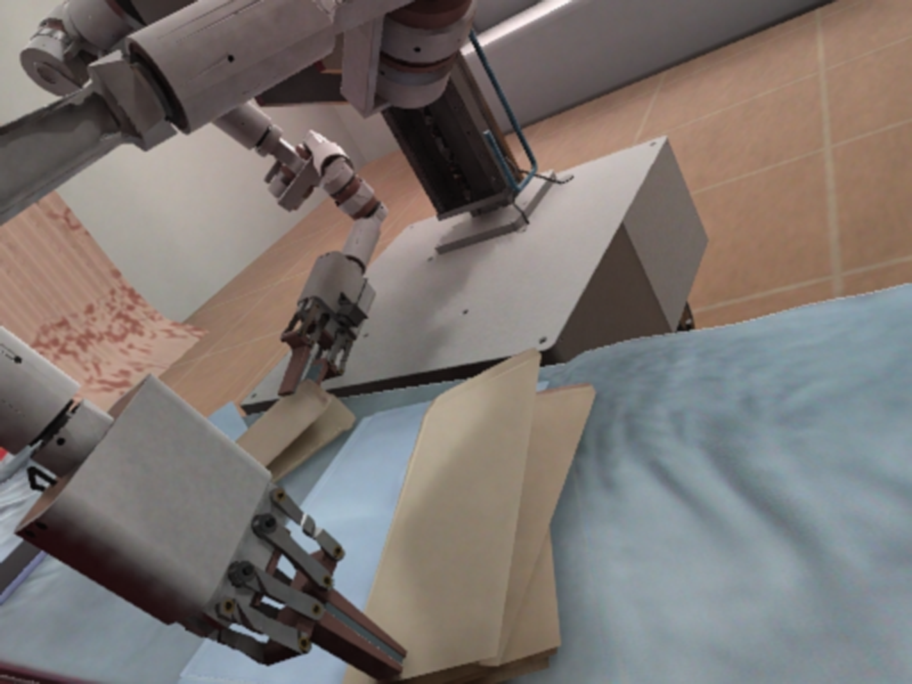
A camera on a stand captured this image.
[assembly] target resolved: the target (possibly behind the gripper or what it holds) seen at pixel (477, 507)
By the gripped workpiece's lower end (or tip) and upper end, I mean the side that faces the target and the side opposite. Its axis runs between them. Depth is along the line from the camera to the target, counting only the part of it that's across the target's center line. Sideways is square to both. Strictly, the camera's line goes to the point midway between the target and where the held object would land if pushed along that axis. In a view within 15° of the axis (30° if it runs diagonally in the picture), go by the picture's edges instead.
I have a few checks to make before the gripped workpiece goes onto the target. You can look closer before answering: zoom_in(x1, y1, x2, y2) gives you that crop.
zoom_in(200, 174, 710, 684)
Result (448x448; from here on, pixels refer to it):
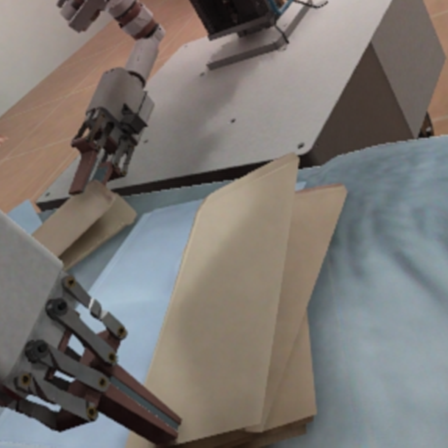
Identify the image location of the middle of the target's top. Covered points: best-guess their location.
(243,292)
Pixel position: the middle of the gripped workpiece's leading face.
(223,285)
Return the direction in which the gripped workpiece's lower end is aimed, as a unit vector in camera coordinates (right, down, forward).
[0.65, 0.65, 0.39]
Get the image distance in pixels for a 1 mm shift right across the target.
1.3
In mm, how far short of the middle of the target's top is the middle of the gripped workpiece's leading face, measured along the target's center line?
26 mm
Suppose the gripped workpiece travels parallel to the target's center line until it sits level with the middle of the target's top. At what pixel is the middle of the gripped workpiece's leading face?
(239,309)
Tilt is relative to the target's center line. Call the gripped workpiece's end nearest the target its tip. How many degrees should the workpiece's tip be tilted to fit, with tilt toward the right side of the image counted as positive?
-13°
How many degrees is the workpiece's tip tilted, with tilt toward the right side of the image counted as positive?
13°
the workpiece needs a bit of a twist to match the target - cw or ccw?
cw
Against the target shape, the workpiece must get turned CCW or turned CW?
CW
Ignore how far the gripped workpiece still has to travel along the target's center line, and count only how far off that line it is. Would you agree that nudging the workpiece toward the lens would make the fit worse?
Yes
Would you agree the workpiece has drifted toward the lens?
Yes
